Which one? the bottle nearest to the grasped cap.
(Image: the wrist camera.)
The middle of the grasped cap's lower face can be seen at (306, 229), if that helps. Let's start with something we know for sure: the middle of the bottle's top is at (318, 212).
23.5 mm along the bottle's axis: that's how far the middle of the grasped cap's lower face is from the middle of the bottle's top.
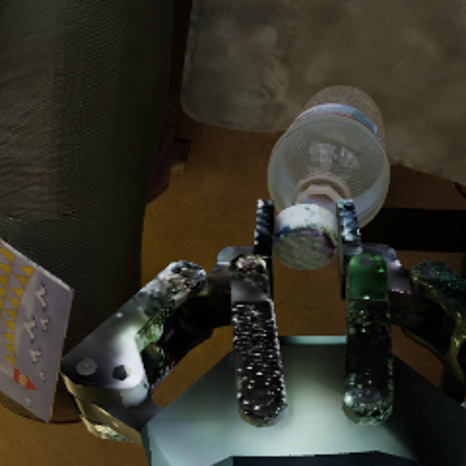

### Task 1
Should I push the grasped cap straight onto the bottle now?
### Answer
No. Tilt the grasped cap's back end 12° to the left and 17° nearer to the camera, pivoting on its leading end. Move the grasped cap 3 mm to the right. Then guide it straight on.
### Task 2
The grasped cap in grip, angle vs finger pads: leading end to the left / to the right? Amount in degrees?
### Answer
0°
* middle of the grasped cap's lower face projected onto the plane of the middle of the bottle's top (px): (312, 208)
